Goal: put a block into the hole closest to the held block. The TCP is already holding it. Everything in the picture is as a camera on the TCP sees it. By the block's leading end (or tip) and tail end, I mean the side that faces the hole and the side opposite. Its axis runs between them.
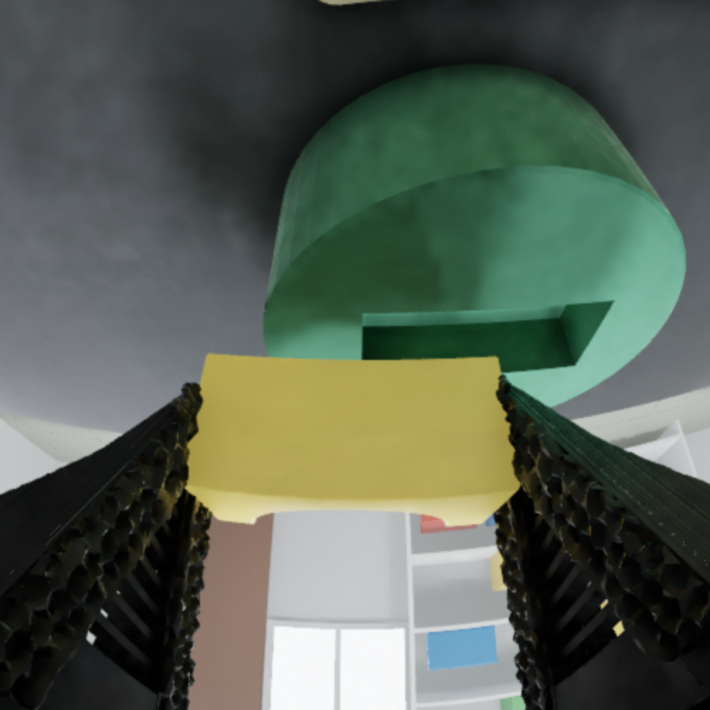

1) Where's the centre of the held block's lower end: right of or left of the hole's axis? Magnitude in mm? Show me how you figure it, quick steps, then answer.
Leading end at (352, 390), hole at (485, 345)
Gap along the axis ≈ 12.5 mm
Pushed straight in, it lands at (352, 343)
Its miss has a component of 132.6 px left
Scale that way ≈ 4.24 px/mm
Offset = 132.6 / 4.24 = 31.3 mm
So: Left, 31.3 mm

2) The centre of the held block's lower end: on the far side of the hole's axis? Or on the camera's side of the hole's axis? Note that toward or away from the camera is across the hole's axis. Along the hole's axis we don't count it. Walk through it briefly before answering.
Leading end at (352, 390), hole at (485, 345)
Gap along the axis ≈ 12.5 mm
Pushed straight in, it lands at (352, 343)
Its miss has a component of 17.3 px towards the camera
Scale that way ≈ 2.23 px/mm
Offset = 17.3 / 2.23 = 7.8 mm
So: Camera's side

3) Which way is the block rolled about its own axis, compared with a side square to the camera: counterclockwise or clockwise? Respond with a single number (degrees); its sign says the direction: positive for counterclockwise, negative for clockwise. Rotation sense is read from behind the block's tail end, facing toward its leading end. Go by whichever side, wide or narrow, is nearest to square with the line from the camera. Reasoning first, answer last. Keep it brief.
Across its leading end, its midline runs from (221, 384) to (482, 387)
Square to the camera, that would run from (221, 383) to (482, 387)
So it's rolled about 0°
So: 0
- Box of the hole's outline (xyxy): [361, 300, 614, 379]
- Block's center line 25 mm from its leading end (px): (350, 499)
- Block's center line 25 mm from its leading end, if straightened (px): (351, 499)
